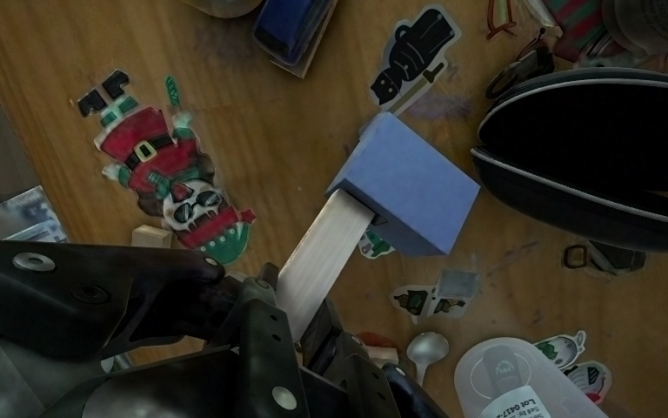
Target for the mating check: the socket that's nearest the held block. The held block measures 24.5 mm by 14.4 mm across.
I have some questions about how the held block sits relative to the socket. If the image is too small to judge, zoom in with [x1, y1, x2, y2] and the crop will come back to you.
[230, 150, 430, 350]
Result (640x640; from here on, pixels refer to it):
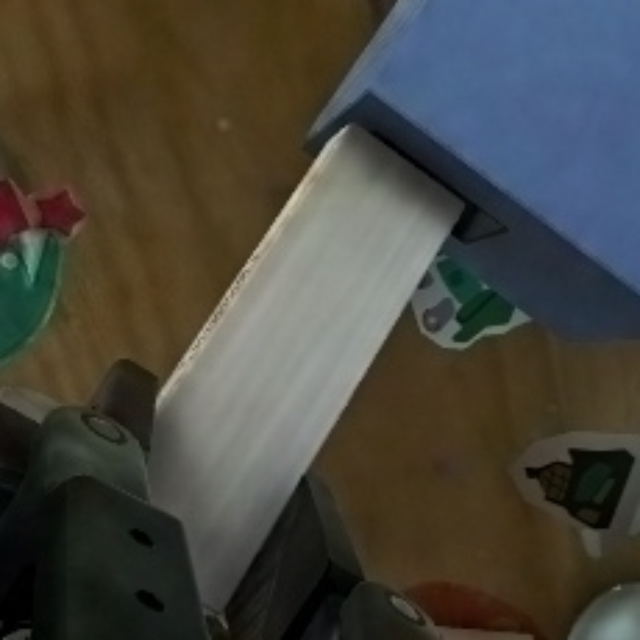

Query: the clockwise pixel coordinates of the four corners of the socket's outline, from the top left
[346, 155], [378, 133], [504, 227], [461, 241]

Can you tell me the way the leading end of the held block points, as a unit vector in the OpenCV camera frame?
[0.52, -0.79, 0.31]

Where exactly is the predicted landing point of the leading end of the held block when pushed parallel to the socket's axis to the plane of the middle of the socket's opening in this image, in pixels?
[400, 164]

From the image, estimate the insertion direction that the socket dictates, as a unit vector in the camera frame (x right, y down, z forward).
[0.52, -0.79, 0.32]

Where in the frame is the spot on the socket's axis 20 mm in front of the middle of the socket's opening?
[366, 281]

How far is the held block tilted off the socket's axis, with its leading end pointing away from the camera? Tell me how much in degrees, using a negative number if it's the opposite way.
-0.6

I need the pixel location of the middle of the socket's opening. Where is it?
[422, 190]

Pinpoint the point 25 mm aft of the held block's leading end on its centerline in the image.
[321, 288]

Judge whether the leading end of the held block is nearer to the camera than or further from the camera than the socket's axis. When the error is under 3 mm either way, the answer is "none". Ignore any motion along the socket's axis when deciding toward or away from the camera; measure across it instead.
nearer

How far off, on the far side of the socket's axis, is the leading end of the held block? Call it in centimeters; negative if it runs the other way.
-0.49

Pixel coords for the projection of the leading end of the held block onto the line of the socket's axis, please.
[419, 196]

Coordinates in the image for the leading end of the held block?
[396, 170]
